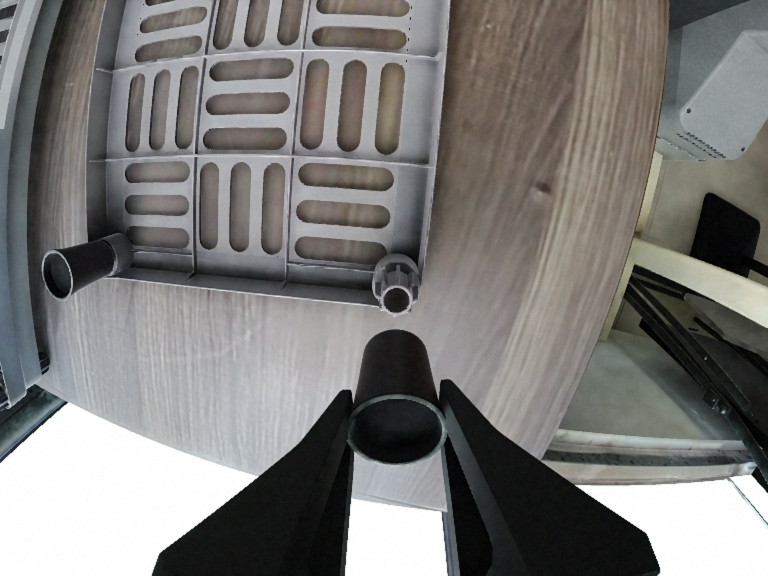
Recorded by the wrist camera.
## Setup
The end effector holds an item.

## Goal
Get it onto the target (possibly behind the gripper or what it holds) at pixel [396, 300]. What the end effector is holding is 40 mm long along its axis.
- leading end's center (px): (395, 355)
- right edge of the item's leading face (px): (427, 354)
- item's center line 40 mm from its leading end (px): (396, 434)
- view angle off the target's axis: 19°
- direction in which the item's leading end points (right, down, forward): [0.02, -0.38, 0.92]
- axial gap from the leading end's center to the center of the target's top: 36 mm
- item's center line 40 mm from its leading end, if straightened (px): (395, 423)
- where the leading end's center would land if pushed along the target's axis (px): (395, 318)
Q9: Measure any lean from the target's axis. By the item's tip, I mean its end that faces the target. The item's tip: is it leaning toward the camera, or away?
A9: toward
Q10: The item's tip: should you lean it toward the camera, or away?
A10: away
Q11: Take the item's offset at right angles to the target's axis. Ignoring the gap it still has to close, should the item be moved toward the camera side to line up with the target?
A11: Yes
